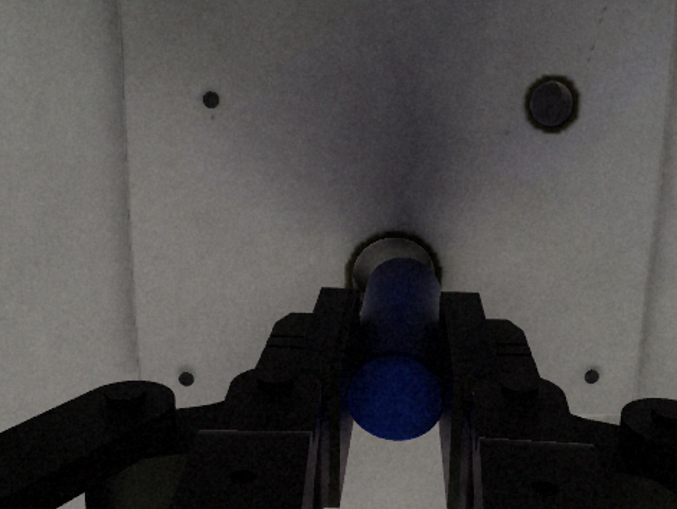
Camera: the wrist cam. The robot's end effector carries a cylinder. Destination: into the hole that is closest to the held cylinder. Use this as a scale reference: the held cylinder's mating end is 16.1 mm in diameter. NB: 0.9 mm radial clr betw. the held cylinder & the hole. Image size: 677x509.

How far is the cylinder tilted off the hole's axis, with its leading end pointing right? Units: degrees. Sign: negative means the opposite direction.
5.3

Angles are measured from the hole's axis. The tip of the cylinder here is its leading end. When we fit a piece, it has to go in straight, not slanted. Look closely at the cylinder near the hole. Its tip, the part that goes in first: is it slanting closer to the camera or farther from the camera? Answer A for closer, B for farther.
B

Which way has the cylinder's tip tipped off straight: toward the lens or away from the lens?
Away from the lens, by 1.8°.

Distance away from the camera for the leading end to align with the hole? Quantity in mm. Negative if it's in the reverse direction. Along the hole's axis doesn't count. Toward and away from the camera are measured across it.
-2

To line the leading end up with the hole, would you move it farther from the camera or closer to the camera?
Closer

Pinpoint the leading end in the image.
(403, 292)

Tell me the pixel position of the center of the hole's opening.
(393, 277)

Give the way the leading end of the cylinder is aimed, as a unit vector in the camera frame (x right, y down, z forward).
[0.05, -0.25, 0.97]

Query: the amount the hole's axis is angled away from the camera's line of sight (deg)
20.0°

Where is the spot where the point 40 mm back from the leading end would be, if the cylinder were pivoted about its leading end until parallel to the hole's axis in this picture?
(420, 376)

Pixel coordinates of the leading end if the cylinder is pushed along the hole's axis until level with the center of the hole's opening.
(402, 286)
